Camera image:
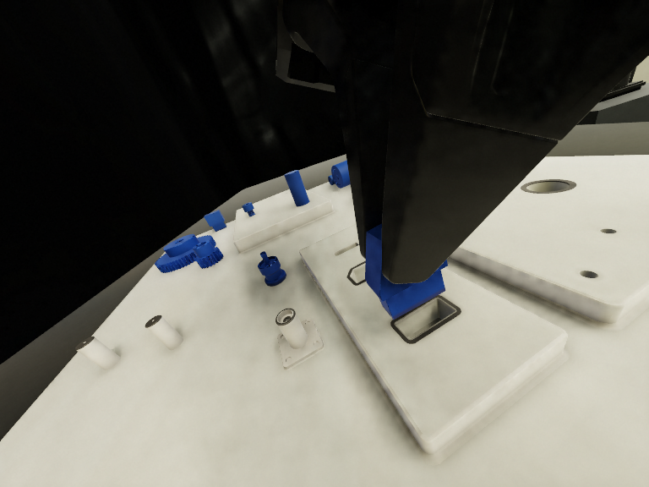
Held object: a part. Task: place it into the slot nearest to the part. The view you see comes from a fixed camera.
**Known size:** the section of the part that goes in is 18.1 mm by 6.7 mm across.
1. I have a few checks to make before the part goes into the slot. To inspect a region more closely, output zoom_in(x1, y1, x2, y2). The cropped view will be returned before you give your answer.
zoom_in(340, 250, 480, 390)
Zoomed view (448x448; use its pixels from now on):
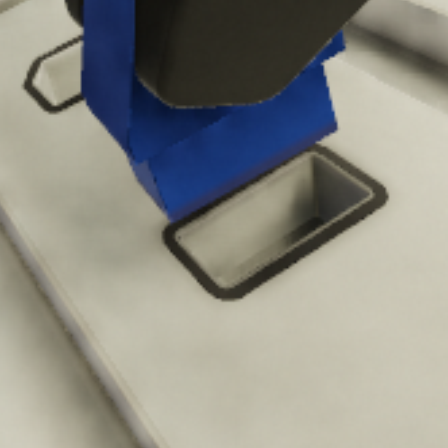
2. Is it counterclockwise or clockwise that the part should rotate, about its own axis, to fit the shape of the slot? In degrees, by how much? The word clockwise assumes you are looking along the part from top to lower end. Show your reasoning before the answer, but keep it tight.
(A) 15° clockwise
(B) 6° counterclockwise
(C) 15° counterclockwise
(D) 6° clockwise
Across its lower end, its midline runs from (153, 200) to (313, 111)
Matched to the slot, that would run from (158, 207) to (305, 107)
So it's rolled about 6° clockwise
Final answer: B
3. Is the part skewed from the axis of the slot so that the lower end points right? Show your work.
Lower end at (233, 155)
10 mm back along its center line: (207, 75)
If it were straight, that would be at (222, 75)
The difference has a component of 15.0 px left
At about 11.83 px/mm, that's 15.0 / 11.83 = 1.3 mm
Its top leans asin(1.3 / 10) = 7° that way, so its lower end points right
Final answer: Yes
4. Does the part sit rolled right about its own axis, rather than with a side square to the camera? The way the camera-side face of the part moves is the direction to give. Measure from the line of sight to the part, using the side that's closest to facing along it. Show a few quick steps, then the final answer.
Across its lower end, its midline runs from (153, 200) to (313, 111)
Square to the camera, that would run from (141, 175) to (334, 134)
So it's rolled about 23° right
Final answer: Yes
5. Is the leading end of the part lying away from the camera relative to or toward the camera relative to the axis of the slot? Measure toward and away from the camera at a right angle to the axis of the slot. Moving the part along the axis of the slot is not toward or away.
Toward
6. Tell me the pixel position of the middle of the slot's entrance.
(271, 214)
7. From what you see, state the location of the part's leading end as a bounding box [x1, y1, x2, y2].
[136, 95, 339, 223]
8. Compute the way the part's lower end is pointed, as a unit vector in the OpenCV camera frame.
[0.41, 0.83, 0.38]
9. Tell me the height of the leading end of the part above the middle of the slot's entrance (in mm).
13.3 mm
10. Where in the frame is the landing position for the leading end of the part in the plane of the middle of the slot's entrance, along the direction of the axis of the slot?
(246, 246)
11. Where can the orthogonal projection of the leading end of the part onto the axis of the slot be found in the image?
(261, 124)
